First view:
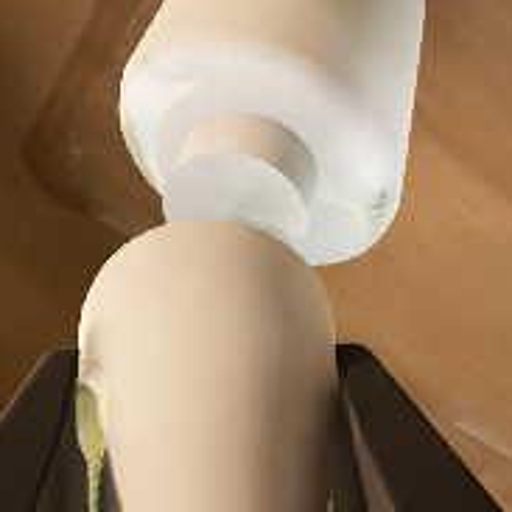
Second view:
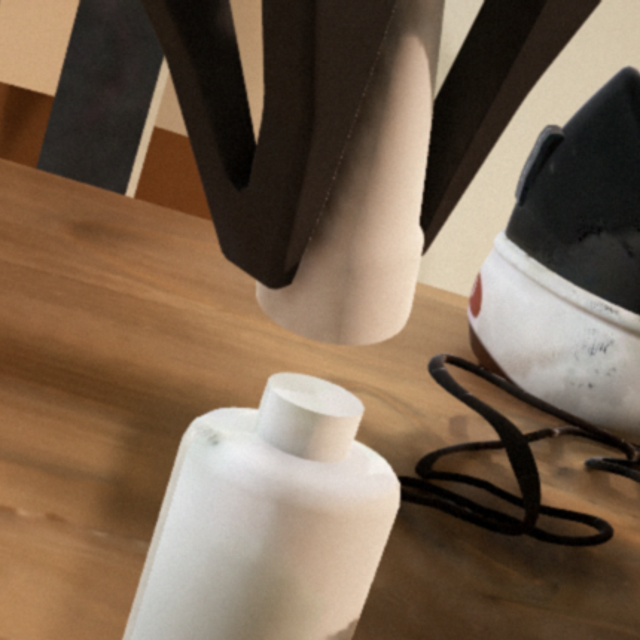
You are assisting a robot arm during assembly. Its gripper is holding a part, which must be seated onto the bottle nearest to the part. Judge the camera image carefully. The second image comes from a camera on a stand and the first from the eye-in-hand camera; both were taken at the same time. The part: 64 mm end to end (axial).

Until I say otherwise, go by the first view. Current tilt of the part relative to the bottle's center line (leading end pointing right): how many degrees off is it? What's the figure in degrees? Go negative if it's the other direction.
-11
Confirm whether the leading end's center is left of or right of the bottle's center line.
right
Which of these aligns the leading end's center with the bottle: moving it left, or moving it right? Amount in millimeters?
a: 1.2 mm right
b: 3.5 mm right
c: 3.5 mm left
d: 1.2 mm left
d
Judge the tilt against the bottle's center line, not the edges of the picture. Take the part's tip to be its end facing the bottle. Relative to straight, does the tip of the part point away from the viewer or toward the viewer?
away
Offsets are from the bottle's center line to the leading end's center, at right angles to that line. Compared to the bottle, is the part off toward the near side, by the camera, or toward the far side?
Toward the far side, 2.4 mm.
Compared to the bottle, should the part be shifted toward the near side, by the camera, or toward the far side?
Toward the near side, 2.4 mm.
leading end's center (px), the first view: (207, 323)
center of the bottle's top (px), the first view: (233, 213)
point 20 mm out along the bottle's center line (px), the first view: (187, 342)
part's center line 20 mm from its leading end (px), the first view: (206, 470)
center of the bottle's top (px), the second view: (315, 394)
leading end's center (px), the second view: (331, 303)
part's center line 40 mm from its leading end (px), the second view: (384, 67)
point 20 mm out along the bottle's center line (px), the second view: (354, 277)
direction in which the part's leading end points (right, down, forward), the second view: [-0.12, 0.84, 0.54]
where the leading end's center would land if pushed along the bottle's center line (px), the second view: (303, 386)
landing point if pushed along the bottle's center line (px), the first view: (238, 234)
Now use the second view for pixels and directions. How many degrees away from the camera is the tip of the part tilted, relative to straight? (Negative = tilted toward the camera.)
14°
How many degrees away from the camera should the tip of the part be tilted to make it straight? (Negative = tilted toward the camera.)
-14°
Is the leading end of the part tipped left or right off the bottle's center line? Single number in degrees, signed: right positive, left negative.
+5
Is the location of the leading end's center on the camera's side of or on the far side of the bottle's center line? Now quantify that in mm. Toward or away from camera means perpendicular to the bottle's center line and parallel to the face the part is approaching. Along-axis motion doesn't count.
far side, 1.6 mm
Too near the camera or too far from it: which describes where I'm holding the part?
Too far from it.
